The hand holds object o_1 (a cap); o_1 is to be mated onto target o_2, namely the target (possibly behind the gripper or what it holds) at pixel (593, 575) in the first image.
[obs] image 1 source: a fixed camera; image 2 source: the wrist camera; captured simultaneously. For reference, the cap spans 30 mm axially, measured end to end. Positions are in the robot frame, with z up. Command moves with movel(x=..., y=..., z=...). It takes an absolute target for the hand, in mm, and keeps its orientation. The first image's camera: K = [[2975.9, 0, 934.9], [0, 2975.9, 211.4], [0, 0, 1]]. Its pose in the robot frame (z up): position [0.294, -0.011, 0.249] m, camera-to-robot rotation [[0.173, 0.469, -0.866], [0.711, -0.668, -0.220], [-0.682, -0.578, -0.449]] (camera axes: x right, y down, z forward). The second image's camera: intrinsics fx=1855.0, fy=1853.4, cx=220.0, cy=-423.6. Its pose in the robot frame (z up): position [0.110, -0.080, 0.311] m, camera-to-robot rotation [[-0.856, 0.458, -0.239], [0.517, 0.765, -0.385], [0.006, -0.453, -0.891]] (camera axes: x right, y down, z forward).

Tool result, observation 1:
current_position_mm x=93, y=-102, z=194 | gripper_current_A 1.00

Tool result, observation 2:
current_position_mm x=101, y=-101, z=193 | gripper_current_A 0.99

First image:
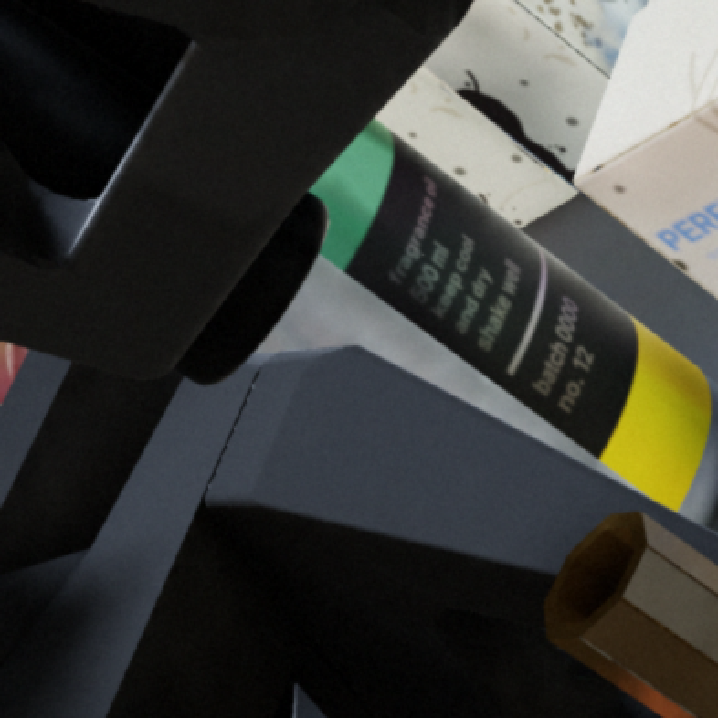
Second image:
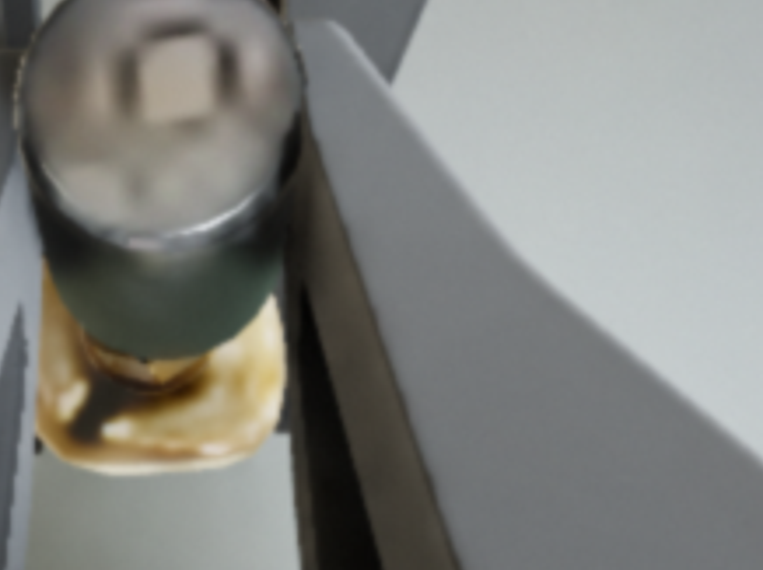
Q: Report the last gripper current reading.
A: 0.99 A

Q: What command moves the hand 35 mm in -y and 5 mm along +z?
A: movel(x=101, y=-136, z=198)

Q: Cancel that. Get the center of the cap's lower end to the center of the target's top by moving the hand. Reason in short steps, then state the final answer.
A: Now at x=101, y=-101, z=193
Move by x=2, y=-2, z=-33
x: 101 + 2 = 103
y: -101 - 2 = -103
z: 193 - 33 = 160
Answer: movel(x=103, y=-103, z=160)
